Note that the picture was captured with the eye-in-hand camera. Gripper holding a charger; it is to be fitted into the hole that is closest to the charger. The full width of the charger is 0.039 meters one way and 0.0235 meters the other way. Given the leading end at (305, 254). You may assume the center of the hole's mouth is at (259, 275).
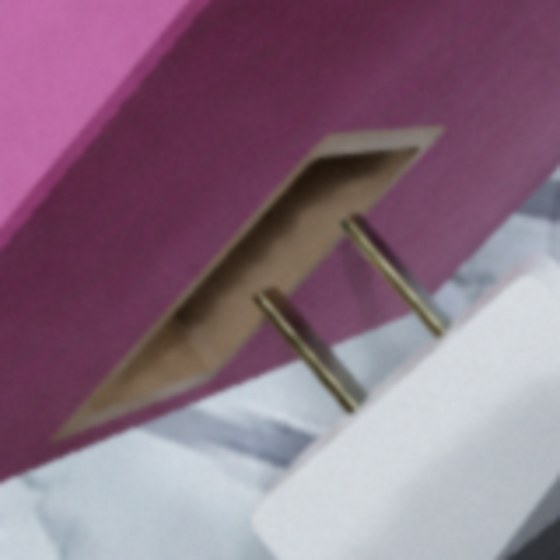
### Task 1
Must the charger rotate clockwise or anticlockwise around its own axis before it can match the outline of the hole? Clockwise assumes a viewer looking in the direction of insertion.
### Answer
Anticlockwise
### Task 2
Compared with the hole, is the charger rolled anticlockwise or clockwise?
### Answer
Clockwise
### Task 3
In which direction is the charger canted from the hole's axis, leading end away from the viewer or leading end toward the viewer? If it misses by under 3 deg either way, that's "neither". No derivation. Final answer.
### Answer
Toward
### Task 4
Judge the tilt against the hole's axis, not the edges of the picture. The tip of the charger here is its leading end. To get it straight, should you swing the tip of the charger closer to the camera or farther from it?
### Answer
farther
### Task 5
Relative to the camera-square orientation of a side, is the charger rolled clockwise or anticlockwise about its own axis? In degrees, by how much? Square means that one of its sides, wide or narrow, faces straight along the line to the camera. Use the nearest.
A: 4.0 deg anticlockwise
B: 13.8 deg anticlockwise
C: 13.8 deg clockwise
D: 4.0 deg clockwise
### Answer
B
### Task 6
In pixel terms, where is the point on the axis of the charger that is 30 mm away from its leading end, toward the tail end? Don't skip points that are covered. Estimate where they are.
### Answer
(481, 460)
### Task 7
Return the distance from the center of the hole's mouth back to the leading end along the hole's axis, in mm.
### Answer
1.5 mm
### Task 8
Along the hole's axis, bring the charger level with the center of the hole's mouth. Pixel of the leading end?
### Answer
(296, 244)
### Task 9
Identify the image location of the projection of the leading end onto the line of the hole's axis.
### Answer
(267, 285)
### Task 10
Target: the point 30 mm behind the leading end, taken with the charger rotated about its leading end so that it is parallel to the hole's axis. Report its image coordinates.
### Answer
(481, 463)
